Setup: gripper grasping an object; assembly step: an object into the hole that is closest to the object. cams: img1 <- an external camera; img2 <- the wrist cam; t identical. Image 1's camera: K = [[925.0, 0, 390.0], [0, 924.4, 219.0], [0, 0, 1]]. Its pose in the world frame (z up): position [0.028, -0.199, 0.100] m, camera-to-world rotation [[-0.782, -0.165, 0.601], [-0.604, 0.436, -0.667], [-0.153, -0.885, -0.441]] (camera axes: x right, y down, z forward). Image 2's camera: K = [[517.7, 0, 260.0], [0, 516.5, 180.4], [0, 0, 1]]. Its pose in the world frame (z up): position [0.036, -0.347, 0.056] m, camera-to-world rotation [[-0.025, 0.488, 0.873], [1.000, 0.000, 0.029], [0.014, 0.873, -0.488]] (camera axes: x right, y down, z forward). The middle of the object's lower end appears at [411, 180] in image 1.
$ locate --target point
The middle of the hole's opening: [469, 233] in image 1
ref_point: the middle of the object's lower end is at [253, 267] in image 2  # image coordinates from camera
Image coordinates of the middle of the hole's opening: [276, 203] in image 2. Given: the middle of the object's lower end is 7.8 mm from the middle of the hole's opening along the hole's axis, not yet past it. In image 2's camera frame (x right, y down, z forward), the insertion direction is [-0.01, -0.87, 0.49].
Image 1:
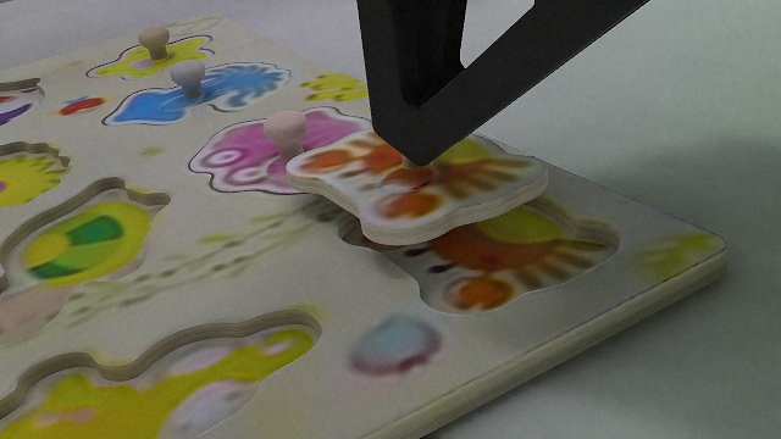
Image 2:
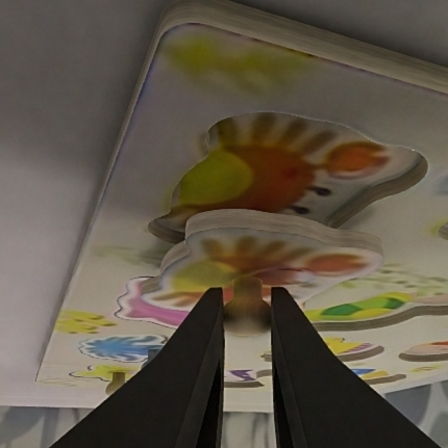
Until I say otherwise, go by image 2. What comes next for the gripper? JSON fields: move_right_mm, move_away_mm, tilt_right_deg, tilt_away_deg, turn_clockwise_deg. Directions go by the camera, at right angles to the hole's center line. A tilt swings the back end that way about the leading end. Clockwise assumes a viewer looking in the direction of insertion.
{"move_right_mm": 5.4, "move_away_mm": -17.8, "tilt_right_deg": 1, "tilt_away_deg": 0, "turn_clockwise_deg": 0}
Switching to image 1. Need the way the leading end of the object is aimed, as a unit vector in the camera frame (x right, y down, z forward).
[0.15, 0.89, 0.43]
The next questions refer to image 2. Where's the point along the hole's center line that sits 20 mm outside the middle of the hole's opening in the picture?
[279, 296]
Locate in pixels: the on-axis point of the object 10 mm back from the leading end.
[253, 310]
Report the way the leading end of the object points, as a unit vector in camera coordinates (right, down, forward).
[0.00, -0.87, 0.49]
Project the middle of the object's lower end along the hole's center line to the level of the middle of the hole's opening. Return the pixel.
[252, 237]
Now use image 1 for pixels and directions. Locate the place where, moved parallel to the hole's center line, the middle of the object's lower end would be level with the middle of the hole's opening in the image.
[415, 210]
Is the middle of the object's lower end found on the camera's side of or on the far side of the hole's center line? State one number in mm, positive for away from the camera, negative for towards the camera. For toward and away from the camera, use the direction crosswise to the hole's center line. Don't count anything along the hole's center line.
15
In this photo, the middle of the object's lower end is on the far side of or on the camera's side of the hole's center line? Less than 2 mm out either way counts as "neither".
far side
